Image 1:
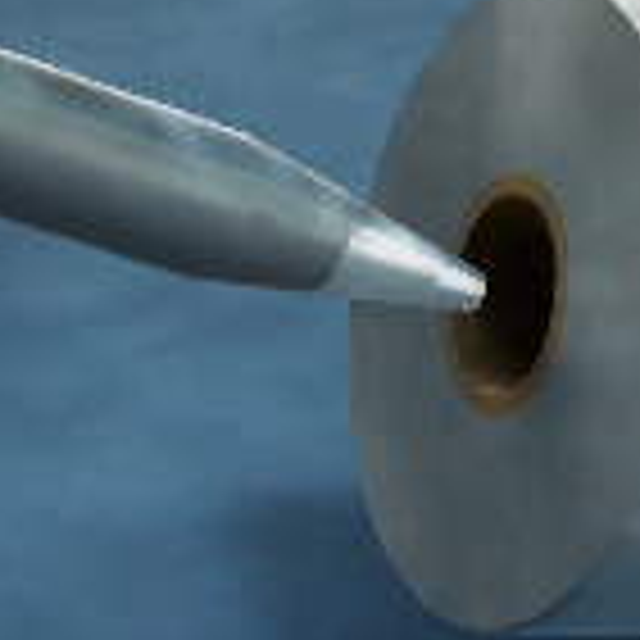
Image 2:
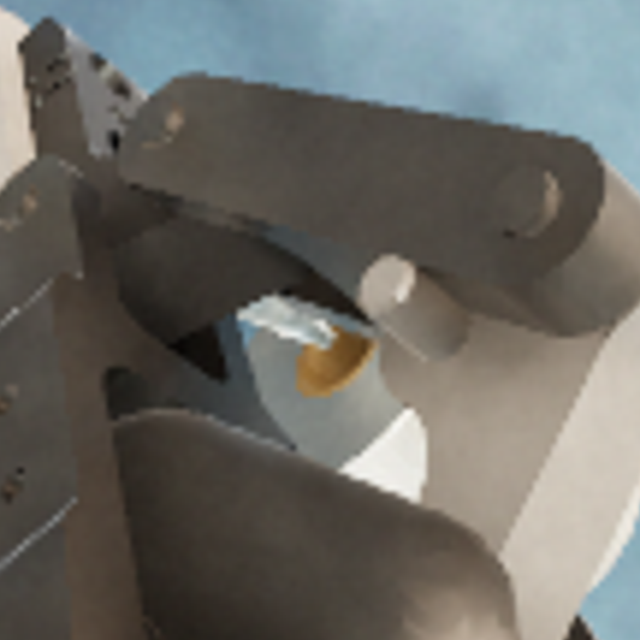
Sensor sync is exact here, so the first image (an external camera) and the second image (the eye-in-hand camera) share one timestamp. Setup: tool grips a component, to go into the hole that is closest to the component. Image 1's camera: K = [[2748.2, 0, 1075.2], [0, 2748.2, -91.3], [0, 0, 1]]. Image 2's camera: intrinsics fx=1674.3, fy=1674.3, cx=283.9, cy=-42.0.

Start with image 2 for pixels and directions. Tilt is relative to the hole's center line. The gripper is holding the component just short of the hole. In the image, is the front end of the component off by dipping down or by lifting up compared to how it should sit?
up
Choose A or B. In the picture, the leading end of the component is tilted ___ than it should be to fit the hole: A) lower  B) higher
B
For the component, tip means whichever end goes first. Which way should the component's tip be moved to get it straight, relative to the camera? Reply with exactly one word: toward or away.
toward
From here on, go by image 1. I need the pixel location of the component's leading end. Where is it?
(473, 291)
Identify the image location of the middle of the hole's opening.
(503, 293)
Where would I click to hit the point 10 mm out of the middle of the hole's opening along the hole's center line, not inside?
(372, 282)
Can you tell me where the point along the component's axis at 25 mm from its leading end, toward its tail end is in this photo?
(152, 184)
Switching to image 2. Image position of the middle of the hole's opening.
(339, 347)
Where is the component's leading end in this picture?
(327, 339)
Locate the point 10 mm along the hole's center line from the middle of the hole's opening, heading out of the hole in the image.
(293, 309)
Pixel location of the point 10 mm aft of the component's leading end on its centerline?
(284, 310)
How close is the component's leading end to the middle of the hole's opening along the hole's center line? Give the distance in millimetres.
2.4 mm
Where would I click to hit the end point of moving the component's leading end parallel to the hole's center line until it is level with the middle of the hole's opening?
(338, 348)
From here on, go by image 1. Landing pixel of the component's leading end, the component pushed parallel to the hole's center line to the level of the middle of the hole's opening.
(504, 294)
